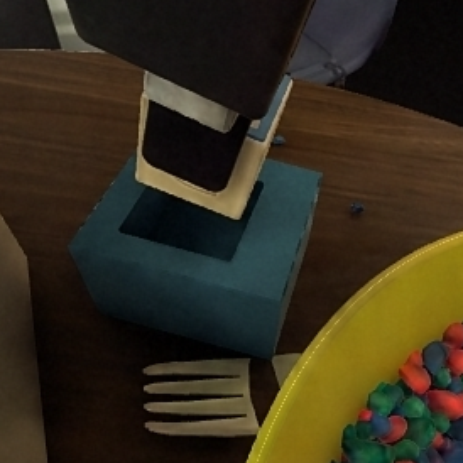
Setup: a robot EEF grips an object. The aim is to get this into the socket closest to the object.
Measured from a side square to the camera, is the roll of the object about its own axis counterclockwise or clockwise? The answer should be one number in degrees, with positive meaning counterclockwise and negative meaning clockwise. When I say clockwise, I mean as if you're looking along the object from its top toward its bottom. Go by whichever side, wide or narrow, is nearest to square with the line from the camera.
-9.3
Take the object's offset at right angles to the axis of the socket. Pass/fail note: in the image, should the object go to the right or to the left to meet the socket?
To the left
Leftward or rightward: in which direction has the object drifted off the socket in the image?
Rightward
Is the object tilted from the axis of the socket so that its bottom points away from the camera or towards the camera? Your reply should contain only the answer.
away
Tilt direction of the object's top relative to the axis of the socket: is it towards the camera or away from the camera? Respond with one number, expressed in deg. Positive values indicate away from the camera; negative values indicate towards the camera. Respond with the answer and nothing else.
-3.9
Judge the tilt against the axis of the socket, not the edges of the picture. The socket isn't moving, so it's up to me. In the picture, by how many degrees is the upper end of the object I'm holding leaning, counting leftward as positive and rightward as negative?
-11.7°
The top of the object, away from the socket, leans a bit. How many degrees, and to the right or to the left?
11.7° to the right
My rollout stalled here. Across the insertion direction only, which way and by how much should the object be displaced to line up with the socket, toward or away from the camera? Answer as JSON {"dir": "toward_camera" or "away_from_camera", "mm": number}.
{"dir": "toward_camera", "mm": 6.3}
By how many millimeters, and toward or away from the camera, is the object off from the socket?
6.3 mm away from the camera.
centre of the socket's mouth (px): (196, 205)
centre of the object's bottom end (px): (205, 167)
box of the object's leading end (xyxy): [134, 117, 266, 222]
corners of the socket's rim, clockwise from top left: (165, 156), (265, 182), (231, 262), (117, 231)
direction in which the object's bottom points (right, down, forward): [-0.34, 0.53, 0.78]
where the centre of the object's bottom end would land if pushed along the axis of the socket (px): (207, 189)
